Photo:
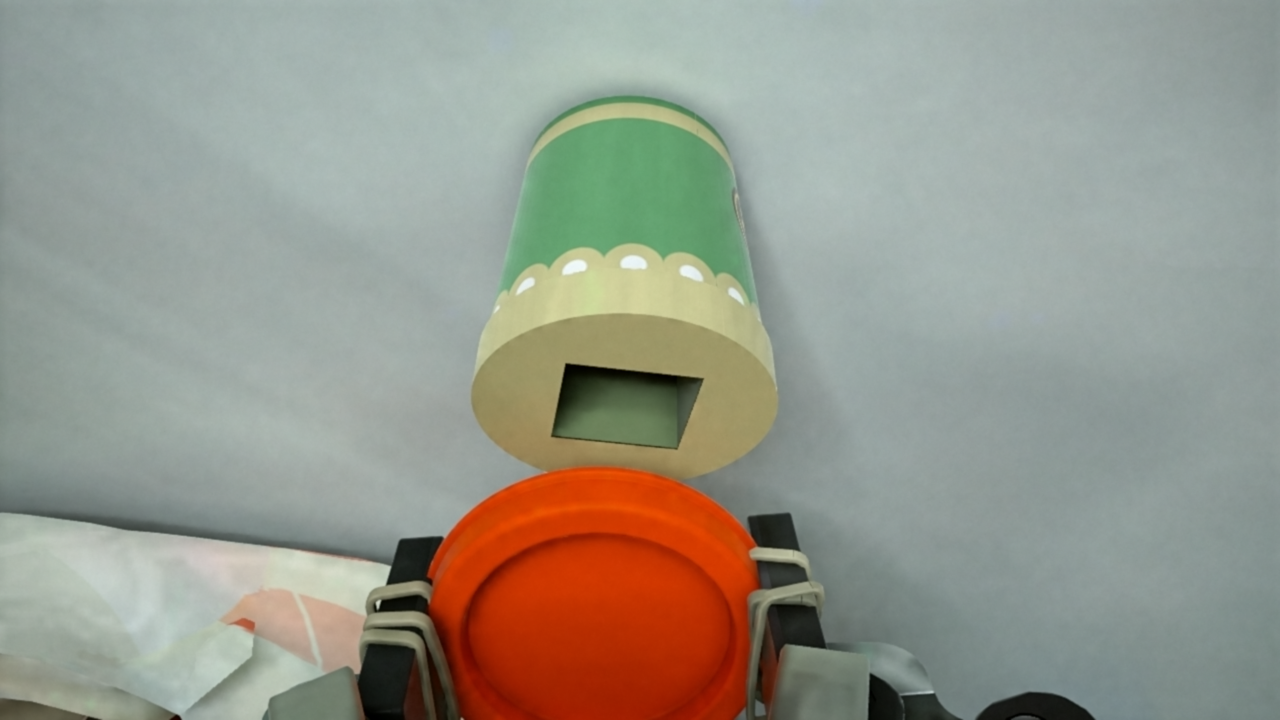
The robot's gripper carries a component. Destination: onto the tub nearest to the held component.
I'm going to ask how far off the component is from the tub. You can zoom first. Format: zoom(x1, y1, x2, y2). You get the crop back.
zoom(260, 110, 870, 720)
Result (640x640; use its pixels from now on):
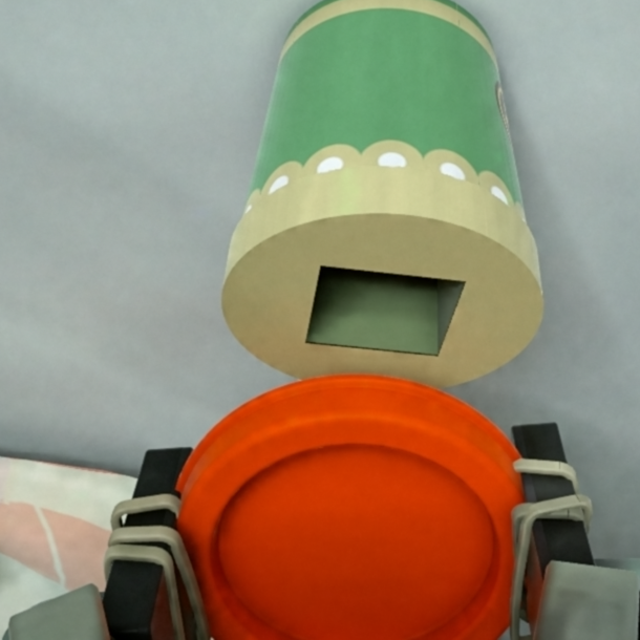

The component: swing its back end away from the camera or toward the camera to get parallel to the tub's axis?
Away

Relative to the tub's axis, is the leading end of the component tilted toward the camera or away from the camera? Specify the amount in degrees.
Away, 27°

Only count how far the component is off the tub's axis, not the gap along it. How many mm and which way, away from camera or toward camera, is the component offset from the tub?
14.4 mm away from the camera.

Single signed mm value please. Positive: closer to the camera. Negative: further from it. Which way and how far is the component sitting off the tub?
-14.4

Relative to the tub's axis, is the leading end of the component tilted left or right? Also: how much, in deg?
0°

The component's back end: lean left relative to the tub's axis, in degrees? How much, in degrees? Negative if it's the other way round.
0

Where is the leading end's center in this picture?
(356, 528)

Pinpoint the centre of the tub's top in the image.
(382, 313)

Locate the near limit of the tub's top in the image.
(386, 212)

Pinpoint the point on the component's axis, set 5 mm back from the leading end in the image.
(355, 552)

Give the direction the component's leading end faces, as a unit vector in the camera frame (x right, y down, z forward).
[-0.01, -0.45, 0.89]

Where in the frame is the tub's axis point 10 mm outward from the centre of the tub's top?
(380, 372)

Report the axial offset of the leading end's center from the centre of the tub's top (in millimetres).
27.0 mm

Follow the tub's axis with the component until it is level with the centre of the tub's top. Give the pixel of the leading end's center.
(362, 364)

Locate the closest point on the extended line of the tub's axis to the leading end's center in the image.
(378, 484)
